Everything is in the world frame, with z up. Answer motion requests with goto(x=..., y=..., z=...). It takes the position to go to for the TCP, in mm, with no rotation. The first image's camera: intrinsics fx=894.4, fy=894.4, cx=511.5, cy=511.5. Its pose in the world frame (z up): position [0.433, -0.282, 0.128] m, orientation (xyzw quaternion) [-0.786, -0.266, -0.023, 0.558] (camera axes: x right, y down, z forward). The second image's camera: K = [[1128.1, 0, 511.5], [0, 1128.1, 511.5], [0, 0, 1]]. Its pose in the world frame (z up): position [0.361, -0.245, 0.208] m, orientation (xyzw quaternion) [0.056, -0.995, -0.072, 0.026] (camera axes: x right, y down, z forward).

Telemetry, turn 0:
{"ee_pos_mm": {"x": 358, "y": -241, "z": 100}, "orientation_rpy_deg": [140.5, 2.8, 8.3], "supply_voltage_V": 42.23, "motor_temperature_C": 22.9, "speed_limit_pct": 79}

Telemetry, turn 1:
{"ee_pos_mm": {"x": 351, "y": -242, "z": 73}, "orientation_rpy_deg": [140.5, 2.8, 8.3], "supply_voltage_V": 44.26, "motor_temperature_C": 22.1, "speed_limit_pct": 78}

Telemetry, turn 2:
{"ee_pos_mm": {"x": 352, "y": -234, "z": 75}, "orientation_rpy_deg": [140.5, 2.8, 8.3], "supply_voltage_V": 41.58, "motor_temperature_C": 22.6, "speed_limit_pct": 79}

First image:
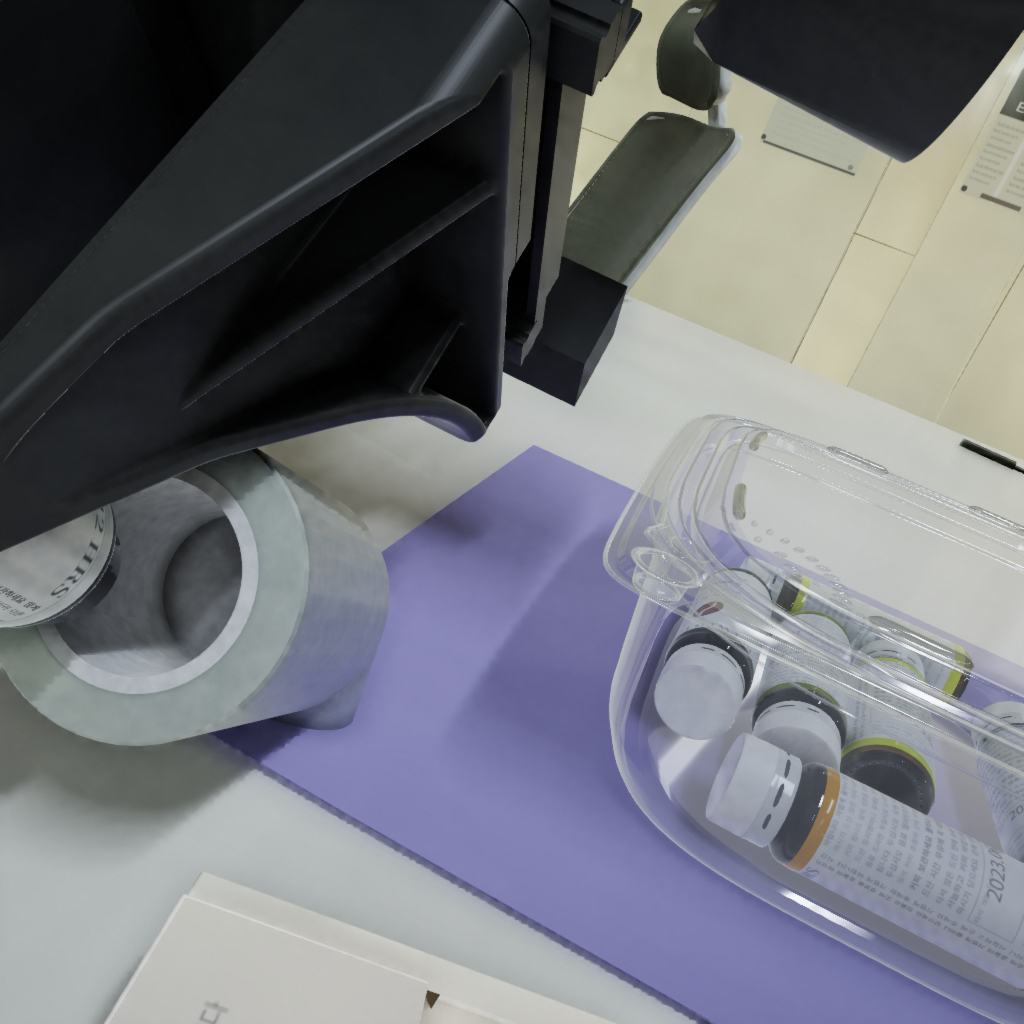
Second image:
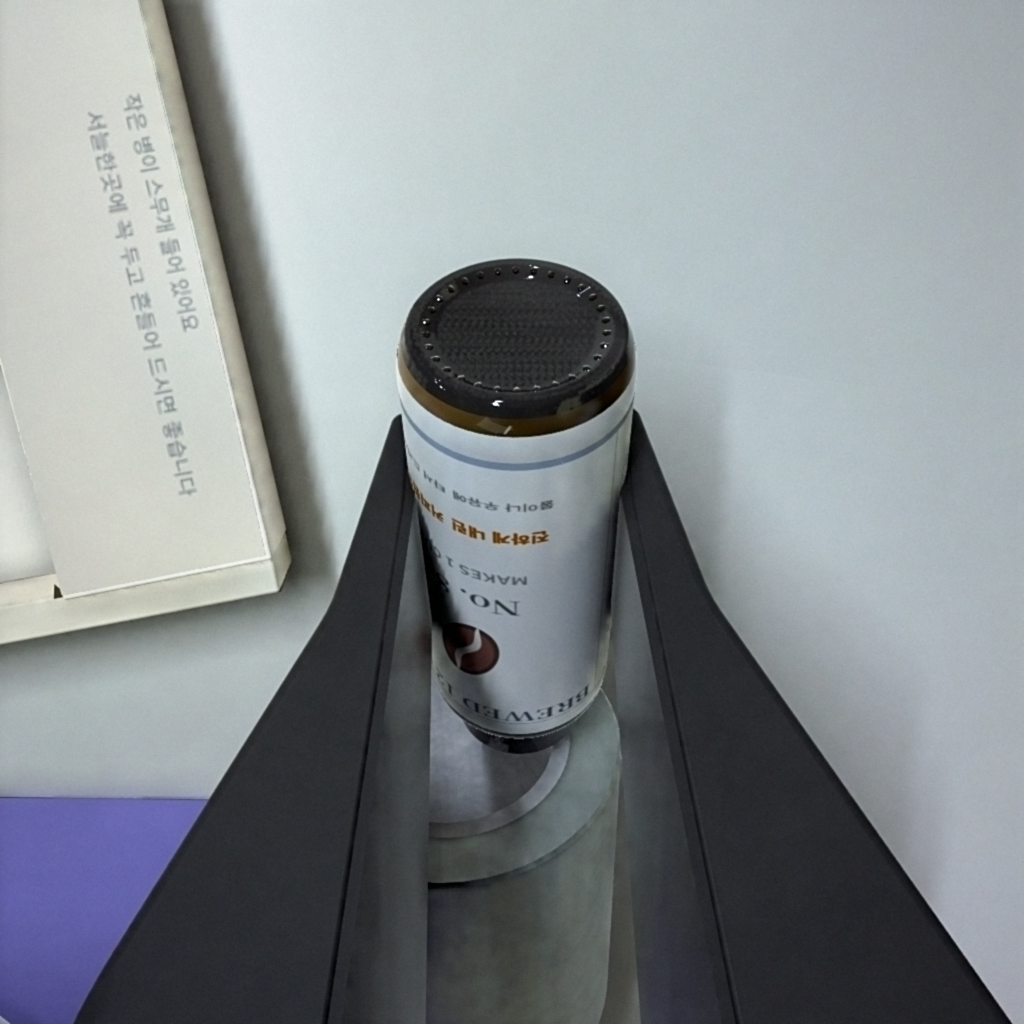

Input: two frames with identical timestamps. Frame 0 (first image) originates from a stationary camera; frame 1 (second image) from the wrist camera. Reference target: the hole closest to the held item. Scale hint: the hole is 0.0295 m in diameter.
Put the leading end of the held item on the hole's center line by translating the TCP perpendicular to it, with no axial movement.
goto(x=362, y=-231, z=78)
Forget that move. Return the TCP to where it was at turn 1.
goto(x=351, y=-242, z=73)
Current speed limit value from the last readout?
79%
